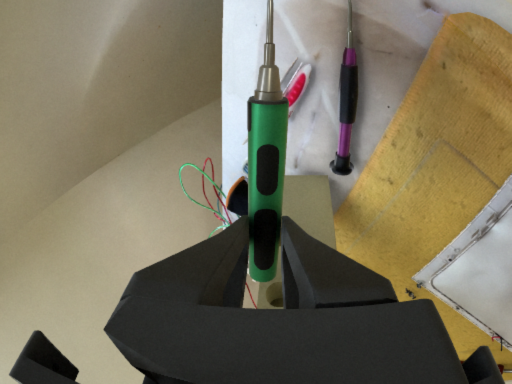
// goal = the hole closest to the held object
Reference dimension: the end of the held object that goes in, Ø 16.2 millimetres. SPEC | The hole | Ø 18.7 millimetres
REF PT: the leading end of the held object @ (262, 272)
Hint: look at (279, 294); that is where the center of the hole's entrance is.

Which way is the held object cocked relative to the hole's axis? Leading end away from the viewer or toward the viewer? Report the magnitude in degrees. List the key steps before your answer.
If it were straight, the held object would be seen about 27° from end-on
It's seen about 41° from end-on
Its tail end leans 41 - 27 = 14° away from the viewer, so its leading end points toward the viewer
Answer: Toward, 14 degrees
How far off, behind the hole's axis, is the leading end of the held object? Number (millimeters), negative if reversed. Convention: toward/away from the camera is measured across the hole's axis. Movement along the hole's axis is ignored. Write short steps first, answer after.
Leading end at (262, 272), hole at (279, 294)
Gap along the axis ≈ 29.7 mm
Pushed straight in, it lands at (266, 292)
Its miss has a component of 3.9 px away from the viewer
Scale that way ≈ 1.35 px/mm
Offset = 3.9 / 1.35 = 2.9 mm
Answer: 2.9
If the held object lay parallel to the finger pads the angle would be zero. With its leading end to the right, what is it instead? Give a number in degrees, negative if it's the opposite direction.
-1
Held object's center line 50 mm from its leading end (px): (265, 199)
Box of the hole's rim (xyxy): [265, 281, 293, 307]
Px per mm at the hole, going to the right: 1.5
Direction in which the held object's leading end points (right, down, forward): [-0.01, 0.86, 0.52]
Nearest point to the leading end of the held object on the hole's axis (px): (278, 275)
